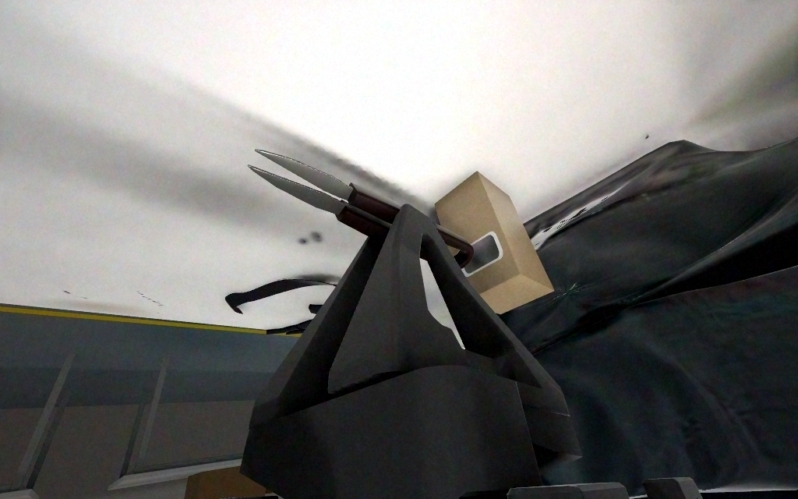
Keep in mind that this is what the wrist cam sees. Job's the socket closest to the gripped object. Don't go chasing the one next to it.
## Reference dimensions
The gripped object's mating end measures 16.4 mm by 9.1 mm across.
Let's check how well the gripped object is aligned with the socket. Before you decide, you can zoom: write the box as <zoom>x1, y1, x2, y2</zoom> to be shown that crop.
<zoom>420, 220, 520, 320</zoom>
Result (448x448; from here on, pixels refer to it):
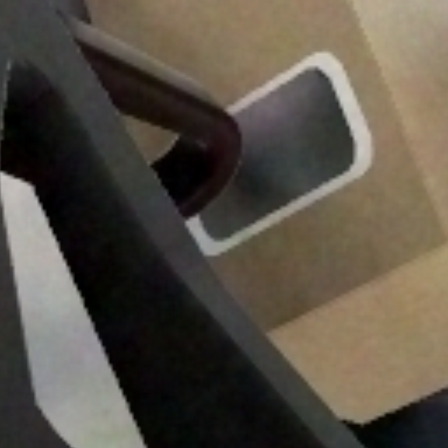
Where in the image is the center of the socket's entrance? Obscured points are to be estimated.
[264, 155]
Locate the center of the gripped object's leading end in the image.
[208, 174]
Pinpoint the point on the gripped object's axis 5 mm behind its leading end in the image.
[181, 162]
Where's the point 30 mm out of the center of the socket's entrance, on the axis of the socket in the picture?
[107, 78]
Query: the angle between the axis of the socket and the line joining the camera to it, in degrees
37°
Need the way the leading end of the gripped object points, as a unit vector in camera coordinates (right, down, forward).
[0.73, 0.30, 0.62]
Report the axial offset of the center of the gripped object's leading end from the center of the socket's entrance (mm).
12.4 mm
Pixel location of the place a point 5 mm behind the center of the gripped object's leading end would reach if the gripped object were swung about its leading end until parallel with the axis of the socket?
[181, 162]
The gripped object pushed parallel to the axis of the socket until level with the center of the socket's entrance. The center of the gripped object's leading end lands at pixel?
[269, 202]
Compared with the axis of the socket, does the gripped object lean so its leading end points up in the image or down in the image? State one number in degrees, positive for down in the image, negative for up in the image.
1
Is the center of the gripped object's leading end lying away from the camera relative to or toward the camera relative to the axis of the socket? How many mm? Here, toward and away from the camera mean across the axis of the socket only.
toward, 3.5 mm
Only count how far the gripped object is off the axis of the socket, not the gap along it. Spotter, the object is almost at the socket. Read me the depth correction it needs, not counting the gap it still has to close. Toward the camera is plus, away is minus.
-3.5 mm
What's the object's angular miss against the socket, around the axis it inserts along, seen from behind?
23 degrees counterclockwise
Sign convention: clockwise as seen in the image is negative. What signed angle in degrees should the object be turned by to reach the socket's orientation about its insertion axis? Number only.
-23
